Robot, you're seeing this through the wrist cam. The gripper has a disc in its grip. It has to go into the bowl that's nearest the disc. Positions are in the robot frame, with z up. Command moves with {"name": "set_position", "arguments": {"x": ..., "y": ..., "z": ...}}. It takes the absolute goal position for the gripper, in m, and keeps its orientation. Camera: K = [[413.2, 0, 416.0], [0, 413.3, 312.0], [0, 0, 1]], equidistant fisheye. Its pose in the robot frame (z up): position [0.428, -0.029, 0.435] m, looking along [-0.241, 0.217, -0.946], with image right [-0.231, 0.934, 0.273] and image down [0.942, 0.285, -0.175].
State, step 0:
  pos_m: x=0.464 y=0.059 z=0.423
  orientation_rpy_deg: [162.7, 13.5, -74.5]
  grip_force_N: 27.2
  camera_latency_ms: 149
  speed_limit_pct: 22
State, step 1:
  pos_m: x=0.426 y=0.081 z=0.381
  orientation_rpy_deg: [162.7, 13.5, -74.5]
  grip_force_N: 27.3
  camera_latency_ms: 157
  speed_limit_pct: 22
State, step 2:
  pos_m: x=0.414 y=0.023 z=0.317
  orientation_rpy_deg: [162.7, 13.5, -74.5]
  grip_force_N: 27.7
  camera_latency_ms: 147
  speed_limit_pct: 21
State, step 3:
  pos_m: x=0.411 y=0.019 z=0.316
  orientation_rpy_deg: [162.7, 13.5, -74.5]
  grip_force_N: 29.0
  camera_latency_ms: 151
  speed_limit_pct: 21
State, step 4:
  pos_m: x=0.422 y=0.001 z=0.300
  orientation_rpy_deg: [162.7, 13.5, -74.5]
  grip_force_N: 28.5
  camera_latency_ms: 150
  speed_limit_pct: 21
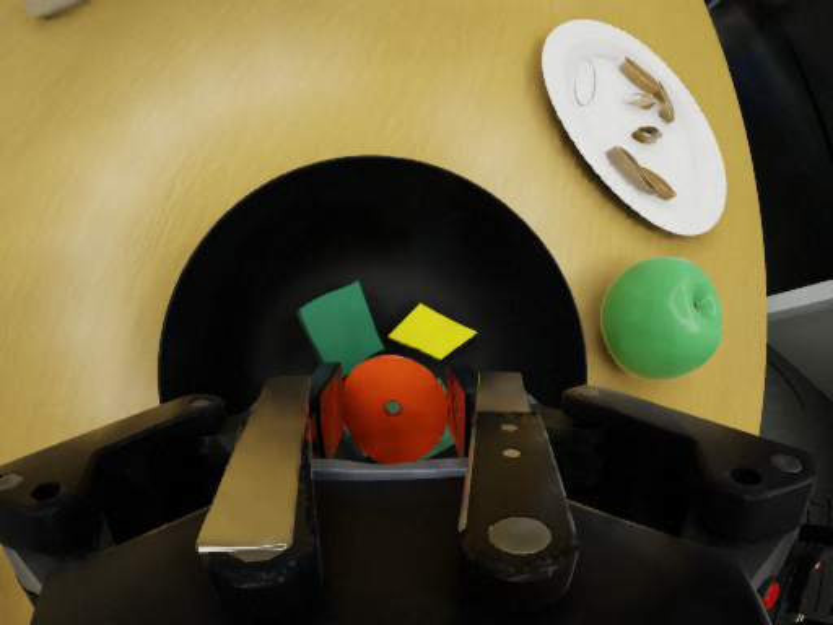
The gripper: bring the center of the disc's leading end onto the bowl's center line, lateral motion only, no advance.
{"name": "set_position", "arguments": {"x": 0.408, "y": -0.001, "z": 0.300}}
